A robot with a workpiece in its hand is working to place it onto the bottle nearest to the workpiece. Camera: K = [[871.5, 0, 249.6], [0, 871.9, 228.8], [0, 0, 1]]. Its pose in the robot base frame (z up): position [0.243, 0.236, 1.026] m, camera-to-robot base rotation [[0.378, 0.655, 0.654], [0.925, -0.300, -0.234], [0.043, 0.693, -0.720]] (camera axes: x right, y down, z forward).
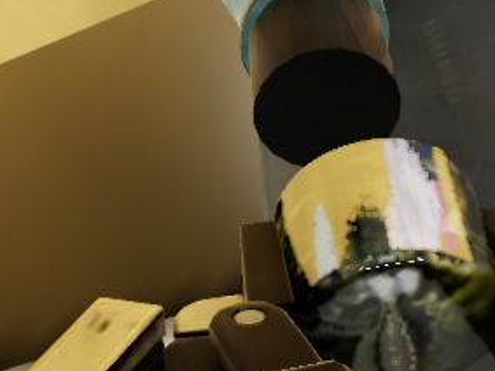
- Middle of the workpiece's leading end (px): (373, 212)
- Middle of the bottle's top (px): (327, 112)
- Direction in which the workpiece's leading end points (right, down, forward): [-0.04, -0.72, 0.69]
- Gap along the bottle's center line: 35.2 mm
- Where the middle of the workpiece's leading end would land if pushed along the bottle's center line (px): (350, 106)
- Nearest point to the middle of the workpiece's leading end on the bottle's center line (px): (346, 219)
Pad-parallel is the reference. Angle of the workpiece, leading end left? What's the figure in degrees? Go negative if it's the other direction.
-2
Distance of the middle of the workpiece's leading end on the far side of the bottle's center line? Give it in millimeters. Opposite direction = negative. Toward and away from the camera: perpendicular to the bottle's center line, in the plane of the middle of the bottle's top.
-0.2
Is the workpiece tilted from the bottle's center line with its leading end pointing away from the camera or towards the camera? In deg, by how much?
2 degrees towards
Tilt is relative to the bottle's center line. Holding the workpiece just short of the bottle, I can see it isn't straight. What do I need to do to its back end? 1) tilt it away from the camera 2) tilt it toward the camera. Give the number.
2
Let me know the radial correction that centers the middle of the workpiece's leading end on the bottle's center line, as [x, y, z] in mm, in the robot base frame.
[-0.7, -5.4, 0.0]
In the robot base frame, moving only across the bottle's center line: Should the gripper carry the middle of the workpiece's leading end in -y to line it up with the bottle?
Yes
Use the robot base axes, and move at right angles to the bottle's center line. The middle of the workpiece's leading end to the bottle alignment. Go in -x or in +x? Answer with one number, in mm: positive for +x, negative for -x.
-0.7
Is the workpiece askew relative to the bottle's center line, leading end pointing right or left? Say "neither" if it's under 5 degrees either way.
neither
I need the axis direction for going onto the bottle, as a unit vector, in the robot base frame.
[0.00, 0.00, -1.00]
